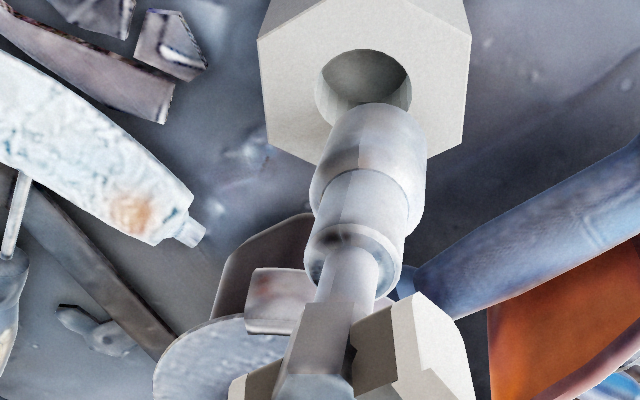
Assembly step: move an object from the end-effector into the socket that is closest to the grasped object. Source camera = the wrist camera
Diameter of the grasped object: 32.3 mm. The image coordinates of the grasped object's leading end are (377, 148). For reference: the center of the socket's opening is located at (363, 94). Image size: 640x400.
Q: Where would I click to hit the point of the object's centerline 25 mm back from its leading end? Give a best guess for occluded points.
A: (369, 185)

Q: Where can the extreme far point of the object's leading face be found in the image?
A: (375, 191)

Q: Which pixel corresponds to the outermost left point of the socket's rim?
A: (314, 93)

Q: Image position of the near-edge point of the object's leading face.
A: (379, 101)

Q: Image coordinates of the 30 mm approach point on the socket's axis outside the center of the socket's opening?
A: (360, 142)

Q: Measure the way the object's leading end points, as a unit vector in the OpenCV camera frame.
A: [0.17, -0.50, 0.85]

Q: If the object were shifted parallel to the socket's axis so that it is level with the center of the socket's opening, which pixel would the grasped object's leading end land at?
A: (377, 120)

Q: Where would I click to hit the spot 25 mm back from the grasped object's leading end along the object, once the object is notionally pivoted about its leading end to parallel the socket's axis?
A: (376, 194)

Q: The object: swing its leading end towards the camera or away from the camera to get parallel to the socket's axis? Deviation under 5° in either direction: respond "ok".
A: towards

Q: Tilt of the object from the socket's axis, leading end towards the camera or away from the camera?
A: away

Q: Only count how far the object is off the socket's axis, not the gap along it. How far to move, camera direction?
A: 10.1 mm toward the camera.

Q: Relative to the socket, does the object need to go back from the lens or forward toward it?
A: Forward toward the lens, 10.1 mm.

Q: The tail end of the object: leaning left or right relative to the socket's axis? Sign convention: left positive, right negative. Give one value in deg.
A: +5
